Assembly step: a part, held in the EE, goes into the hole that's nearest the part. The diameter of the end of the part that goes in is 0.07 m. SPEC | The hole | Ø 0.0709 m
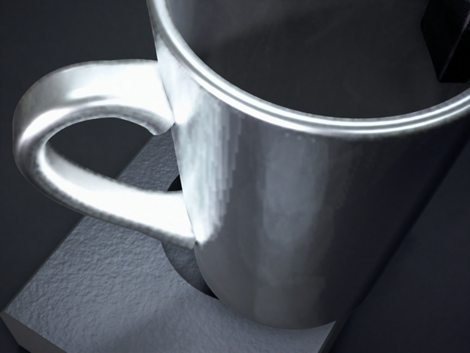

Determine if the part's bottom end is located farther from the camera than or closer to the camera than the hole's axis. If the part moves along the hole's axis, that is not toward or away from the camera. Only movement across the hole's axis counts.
closer

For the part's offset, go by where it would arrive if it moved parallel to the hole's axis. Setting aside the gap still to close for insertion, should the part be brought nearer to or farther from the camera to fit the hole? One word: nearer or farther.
farther

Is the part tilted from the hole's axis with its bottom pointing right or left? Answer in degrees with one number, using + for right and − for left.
-1

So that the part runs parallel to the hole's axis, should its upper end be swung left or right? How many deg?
1° left

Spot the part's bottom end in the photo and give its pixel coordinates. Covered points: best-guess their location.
(288, 242)

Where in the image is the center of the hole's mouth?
(250, 219)

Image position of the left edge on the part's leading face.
(196, 232)

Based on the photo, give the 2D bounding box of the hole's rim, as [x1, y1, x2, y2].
[159, 146, 341, 304]

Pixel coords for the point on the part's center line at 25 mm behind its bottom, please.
(294, 207)

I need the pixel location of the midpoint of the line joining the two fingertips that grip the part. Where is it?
(468, 54)

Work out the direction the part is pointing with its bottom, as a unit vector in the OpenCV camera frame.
[-0.03, 0.54, 0.84]

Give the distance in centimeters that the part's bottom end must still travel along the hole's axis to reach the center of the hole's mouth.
1.06 cm

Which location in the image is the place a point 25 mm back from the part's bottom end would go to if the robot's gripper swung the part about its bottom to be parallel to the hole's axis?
(293, 207)

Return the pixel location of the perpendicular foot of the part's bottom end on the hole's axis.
(251, 205)

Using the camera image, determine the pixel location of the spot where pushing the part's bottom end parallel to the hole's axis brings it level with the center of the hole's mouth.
(286, 256)

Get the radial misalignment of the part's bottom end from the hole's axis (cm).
2.06
